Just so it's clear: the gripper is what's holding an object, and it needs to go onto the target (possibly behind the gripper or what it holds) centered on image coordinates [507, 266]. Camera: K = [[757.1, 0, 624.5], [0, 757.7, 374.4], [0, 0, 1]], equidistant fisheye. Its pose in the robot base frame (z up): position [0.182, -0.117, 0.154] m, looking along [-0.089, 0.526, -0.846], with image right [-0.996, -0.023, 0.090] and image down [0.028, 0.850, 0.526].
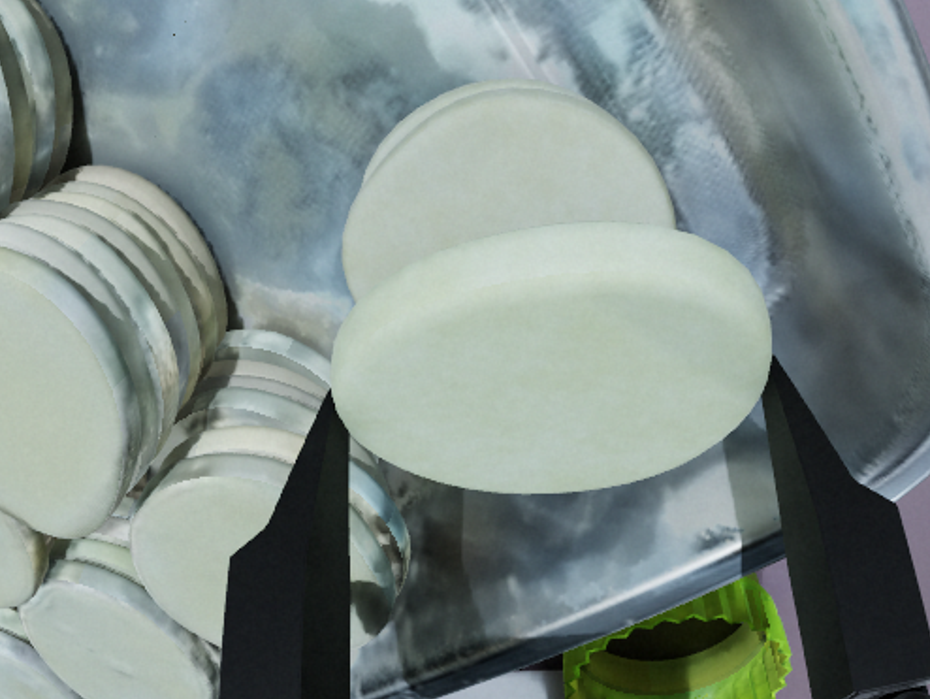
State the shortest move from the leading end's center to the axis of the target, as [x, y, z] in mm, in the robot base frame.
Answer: [9.9, -0.3, 0.0]

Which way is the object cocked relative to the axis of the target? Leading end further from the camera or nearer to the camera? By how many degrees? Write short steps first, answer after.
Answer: If it were straight, the object would be seen about 31° from end-on
It's seen about 59° from end-on
Its rear end leans 59 - 31 = 28° further from the camera, so its leading end points nearer to the camera
Final answer: Nearer, 28°

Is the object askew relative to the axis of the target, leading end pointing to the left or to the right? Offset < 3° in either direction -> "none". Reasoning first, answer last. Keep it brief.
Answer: Leading end at (554, 363)
10 mm back along its center line: (557, 415)
If it were straight, that would be at (554, 396)
The difference has a component of 4.5 px to the right
At about 6.19 px/mm, that's 4.5 / 6.19 = 0.7 mm
Its rear end leans asin(0.7 / 10) = 4° that way, so its leading end points to the left
Final answer: Left

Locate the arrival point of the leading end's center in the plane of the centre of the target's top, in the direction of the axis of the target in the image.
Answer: (552, 266)

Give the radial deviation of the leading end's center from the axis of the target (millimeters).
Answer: 9.9 mm
